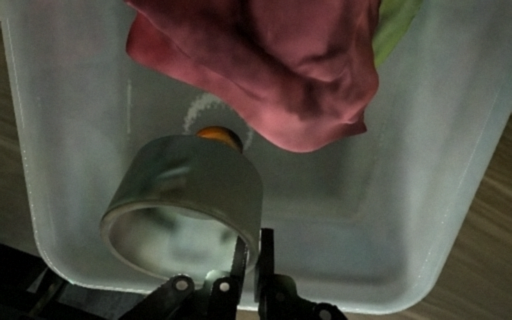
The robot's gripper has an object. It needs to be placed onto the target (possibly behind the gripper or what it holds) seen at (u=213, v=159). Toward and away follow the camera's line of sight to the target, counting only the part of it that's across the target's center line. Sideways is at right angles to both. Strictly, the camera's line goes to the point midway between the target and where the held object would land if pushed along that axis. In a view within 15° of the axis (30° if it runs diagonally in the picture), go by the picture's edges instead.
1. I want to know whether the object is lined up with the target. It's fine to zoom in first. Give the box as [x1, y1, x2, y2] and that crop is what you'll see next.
[80, 80, 270, 270]
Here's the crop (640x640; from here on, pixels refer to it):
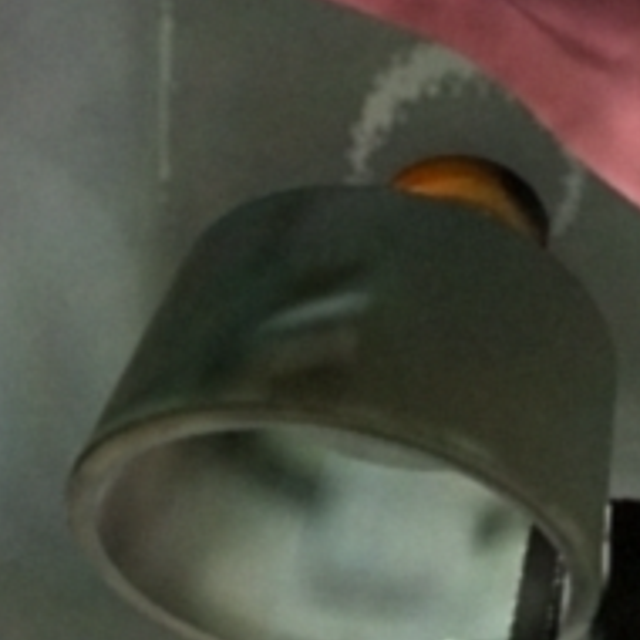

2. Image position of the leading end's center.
[398, 356]

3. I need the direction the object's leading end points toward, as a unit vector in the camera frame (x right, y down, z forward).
[0.08, -0.70, 0.71]

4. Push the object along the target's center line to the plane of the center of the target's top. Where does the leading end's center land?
[433, 260]

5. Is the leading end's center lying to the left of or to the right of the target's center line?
left

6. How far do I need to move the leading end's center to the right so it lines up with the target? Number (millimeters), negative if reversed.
+4.4

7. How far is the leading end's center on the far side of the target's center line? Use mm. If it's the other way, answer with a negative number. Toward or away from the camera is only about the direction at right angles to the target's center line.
-0.3

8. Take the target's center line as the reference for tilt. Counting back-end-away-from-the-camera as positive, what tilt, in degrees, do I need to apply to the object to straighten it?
-24.6 degrees

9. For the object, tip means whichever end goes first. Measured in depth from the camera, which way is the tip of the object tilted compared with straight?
Toward the camera

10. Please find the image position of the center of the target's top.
[450, 267]

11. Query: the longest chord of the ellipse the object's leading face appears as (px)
452 px

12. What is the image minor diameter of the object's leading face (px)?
290 px

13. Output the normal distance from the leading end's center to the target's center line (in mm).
4.5 mm

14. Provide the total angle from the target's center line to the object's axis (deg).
24.7°
